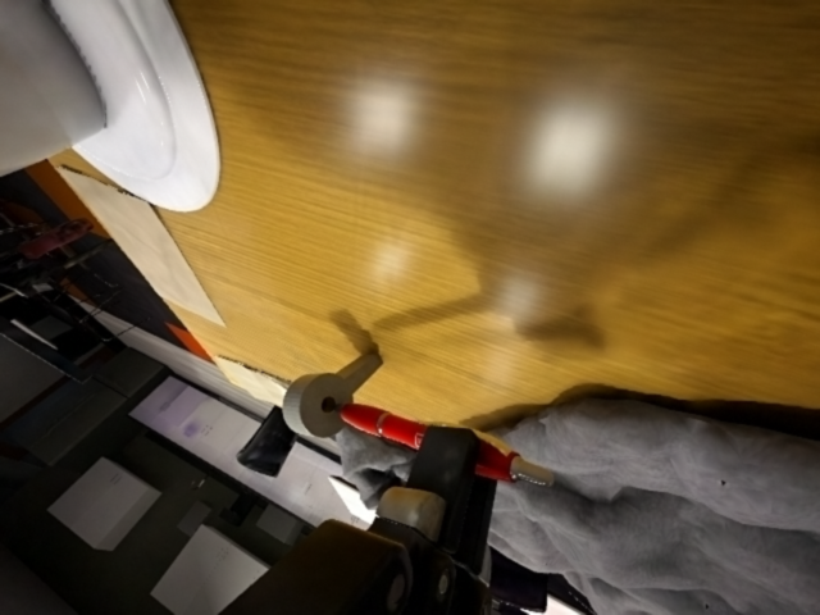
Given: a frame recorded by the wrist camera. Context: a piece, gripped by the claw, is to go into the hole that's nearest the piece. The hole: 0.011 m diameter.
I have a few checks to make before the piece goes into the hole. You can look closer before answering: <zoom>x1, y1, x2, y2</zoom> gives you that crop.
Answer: <zoom>270, 360, 400, 490</zoom>
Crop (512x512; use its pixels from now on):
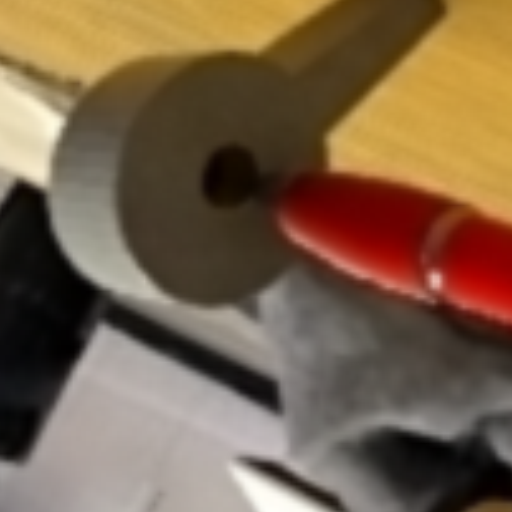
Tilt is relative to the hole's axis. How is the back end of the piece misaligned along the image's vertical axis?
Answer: Tilted down
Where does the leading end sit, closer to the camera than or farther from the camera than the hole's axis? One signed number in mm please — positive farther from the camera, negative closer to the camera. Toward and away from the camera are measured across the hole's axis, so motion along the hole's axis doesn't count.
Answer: -2.0
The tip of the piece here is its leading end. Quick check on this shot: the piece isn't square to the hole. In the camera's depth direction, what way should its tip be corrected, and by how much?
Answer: Toward the camera, 3°
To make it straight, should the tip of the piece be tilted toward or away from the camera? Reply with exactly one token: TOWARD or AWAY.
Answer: TOWARD
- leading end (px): (259, 188)
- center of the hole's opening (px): (230, 177)
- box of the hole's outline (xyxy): [202, 143, 258, 210]
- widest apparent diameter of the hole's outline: 69 px
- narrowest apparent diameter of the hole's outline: 55 px
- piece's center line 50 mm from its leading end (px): (450, 251)
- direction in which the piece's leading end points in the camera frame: [-0.68, 0.07, 0.73]
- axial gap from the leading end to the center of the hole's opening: 11.9 mm
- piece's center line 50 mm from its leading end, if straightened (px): (472, 208)
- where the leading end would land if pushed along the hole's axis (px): (219, 184)
